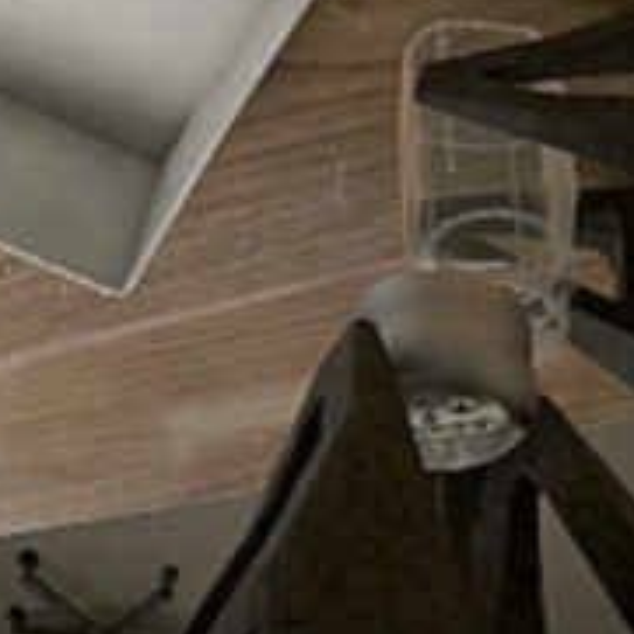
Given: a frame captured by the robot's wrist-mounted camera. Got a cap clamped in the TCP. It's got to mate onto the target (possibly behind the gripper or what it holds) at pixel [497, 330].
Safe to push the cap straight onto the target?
No. Tilt the cap's rear end 3° right and 3° to the near side, pivoting on its leading end. Move the cap 11.1 mm right and 19.4 mm to the far side. Then guide it straight on.

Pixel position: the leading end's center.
[439, 332]

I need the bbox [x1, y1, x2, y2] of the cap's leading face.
[347, 267, 532, 388]

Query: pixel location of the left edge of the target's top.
[424, 333]

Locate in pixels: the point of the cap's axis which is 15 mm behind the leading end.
[436, 399]

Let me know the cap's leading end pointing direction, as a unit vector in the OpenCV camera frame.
[0.04, -0.79, 0.62]

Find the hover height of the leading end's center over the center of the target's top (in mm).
18.0

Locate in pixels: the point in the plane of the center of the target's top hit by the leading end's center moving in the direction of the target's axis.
[438, 264]
